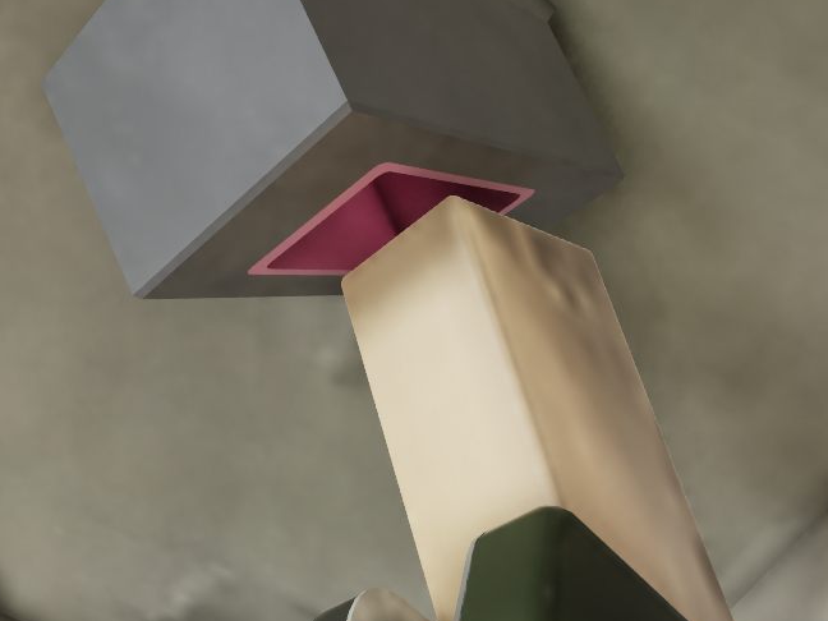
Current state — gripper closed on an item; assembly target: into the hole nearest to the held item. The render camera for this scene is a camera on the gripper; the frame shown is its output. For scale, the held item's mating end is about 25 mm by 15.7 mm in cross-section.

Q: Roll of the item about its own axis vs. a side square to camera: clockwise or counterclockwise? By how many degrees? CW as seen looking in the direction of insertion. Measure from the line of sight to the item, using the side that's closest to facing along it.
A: counterclockwise, 30 degrees
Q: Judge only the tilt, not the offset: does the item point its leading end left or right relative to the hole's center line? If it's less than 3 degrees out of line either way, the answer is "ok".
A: right
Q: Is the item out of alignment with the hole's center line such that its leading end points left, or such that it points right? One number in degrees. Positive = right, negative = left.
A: +5
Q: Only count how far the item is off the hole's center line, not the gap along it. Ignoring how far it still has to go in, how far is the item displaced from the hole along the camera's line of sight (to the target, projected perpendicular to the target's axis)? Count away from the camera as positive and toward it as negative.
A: -1 mm
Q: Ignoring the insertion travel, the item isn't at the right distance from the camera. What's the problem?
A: It's too close to the camera.
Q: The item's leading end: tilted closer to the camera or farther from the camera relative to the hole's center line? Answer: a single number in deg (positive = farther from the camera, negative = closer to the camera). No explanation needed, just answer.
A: +11
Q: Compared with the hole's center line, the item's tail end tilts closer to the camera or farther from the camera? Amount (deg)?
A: closer, 11 degrees
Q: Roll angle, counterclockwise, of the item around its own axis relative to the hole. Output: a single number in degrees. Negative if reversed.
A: +1
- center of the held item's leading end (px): (471, 262)
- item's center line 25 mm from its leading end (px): (553, 486)
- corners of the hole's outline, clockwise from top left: (263, 268), (383, 170), (523, 194), (416, 271)
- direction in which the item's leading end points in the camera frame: [-0.31, -0.91, 0.29]
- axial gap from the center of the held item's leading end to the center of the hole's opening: 7 mm
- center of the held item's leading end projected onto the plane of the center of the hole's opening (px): (444, 205)
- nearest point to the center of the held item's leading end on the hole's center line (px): (429, 285)
